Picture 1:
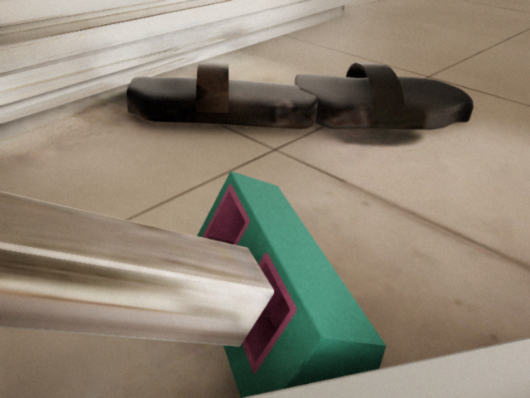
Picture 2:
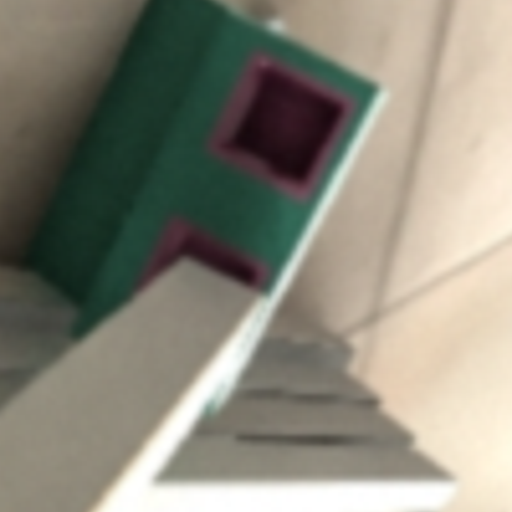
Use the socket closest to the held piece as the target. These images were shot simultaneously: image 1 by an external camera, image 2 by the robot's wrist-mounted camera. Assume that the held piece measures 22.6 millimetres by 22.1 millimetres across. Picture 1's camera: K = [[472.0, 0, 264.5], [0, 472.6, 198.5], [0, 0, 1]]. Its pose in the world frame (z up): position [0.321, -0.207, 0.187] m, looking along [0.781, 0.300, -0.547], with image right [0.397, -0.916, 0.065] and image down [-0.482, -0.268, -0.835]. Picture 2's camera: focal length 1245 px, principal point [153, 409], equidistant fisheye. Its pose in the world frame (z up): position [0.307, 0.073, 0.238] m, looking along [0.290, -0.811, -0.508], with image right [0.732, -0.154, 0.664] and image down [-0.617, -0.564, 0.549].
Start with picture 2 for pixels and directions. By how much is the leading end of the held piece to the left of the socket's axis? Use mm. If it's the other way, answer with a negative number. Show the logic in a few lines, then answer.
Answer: Leading end at [206, 314], socket at [196, 289]
Gap along the axis ≈ 10.8 mm
Pushed straight in, it lands at [216, 307]
Its miss has a component of 19.3 px to the right
Scale that way ≈ 3.83 px/mm
Offset = 19.3 / 3.83 = 5.0 mm
Answer: -5.0
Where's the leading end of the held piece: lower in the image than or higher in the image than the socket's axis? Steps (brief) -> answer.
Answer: Leading end at [206, 314], socket at [196, 289]
Gap along the axis ≈ 10.8 mm
Pushed straight in, it lands at [216, 307]
Its miss has a component of 17.4 px toward the bottom of the picture
Scale that way ≈ 3.88 px/mm
Offset = 17.4 / 3.88 = 4.5 mm
Answer: Lower
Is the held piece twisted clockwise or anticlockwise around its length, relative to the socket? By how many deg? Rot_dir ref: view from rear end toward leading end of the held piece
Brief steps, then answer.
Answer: Across its leading end, its midline runs from [165, 294] to [247, 334]
Matched to the socket, that would run from [166, 292] to [246, 336]
So it's rolled about 2° anticlockwise
Answer: 2° anticlockwise
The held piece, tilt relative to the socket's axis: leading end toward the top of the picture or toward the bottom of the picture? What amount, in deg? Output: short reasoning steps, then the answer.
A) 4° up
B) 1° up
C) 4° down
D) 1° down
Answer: Leading end at [206, 314]
50 mm back along its center line: [155, 370]
If it were straight, that would be at [152, 352]
The difference has a component of 17.9 px toward the bottom of the picture
At about 4.7 px/mm, that's 17.9 / 4.7 = 3.8 mm
Its rear end leans asin(3.8 / 50) = 4° that way, so its leading end points toward the top of the picture
Answer: A
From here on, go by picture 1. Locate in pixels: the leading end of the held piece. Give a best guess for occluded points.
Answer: [243, 295]
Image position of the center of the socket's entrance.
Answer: [260, 310]
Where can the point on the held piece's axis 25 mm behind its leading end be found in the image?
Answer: [172, 284]
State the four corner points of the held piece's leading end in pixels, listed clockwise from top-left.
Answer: [247, 246], [275, 291], [239, 347], [216, 299]
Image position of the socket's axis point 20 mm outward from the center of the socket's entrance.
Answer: [207, 303]
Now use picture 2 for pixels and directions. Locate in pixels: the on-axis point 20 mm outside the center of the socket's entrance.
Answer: [177, 301]
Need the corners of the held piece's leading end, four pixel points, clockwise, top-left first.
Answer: [183, 254], [266, 295], [229, 373], [148, 332]
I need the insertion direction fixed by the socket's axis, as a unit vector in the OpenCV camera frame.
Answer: [0.27, -0.23, 0.94]
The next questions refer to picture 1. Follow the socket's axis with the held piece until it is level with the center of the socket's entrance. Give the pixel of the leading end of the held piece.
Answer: [271, 300]
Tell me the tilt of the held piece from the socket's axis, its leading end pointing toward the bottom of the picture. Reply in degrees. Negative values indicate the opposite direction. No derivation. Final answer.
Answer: 0
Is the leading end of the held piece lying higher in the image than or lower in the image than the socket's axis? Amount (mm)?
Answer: 3.9 mm higher
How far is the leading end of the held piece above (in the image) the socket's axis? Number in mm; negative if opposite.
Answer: 3.9
